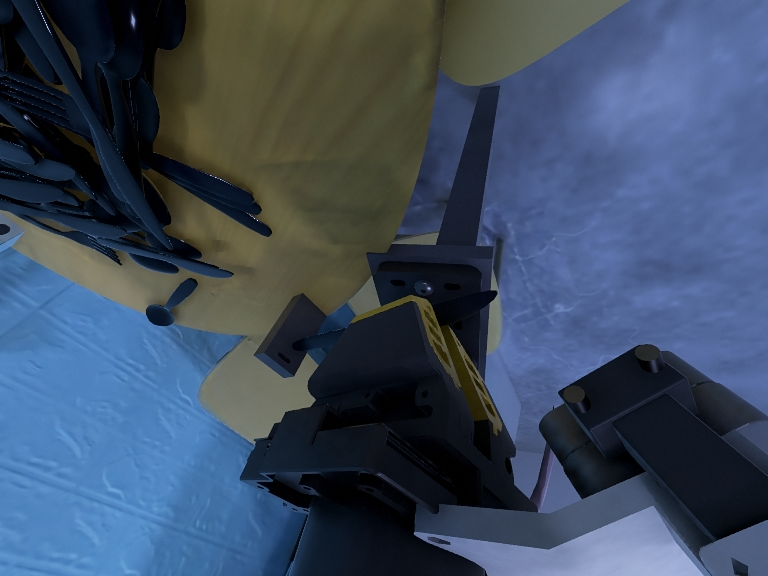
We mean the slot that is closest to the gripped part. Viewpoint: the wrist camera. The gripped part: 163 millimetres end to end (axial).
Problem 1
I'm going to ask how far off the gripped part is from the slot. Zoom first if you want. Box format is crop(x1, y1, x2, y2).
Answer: crop(260, 290, 360, 390)
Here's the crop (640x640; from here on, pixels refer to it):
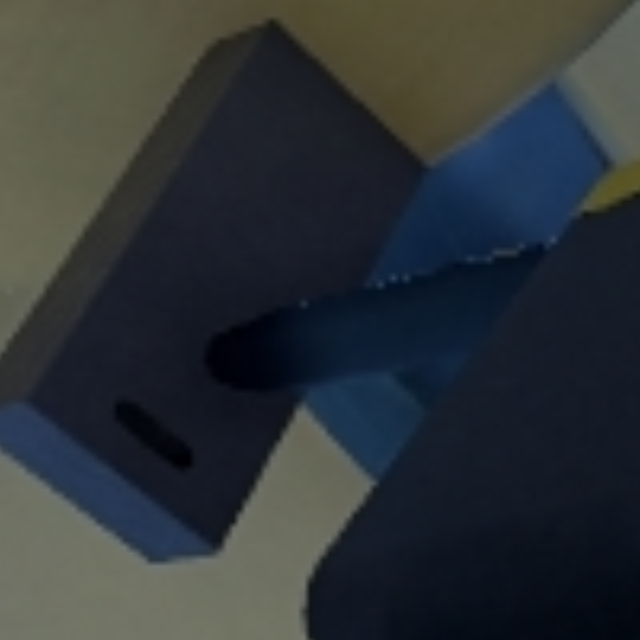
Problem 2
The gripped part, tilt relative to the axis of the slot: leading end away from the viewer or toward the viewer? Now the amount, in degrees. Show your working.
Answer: If it were straight, the gripped part would be seen about 35° from end-on
It's seen about 36° from end-on
Its back end leans 36 - 35 = 1° away from the viewer, so its leading end points toward the viewer
=> 1 deg toward
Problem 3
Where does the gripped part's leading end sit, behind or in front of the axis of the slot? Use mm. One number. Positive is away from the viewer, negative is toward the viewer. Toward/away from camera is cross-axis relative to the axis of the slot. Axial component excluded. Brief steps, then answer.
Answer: Leading end at [219, 370], slot at [154, 435]
Gap along the axis ≈ 2.3 mm
Pushed straight in, it lands at [207, 372]
Its miss has a component of 63.5 px away from the viewer
Scale that way ≈ 7.27 px/mm
Offset = 63.5 / 7.27 = 8.7 mm
=> 8.7
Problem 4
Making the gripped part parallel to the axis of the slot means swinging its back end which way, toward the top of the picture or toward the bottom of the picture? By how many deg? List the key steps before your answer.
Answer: Leading end at [219, 370]
30 mm back along its center line: [379, 333]
If it were straight, that would be at [377, 333]
The difference has a component of 0.1 px toward the bottom of the picture
At about 8.98 px/mm, that's 0.1 / 8.98 = 0.0 mm
Its back end leans asin(0.0 / 30) = 0° that way
=> 0 deg
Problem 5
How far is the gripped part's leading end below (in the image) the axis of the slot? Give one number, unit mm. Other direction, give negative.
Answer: -5.9
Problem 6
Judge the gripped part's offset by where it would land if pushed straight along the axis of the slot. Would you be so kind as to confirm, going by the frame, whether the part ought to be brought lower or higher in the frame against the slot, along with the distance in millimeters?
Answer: Lower, 5.9 mm
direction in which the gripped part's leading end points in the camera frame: [-0.77, 0.25, 0.59]
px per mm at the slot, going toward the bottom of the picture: 8.6
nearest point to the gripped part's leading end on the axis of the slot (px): [165, 432]
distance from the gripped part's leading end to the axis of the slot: 10.5 mm
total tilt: 0 deg
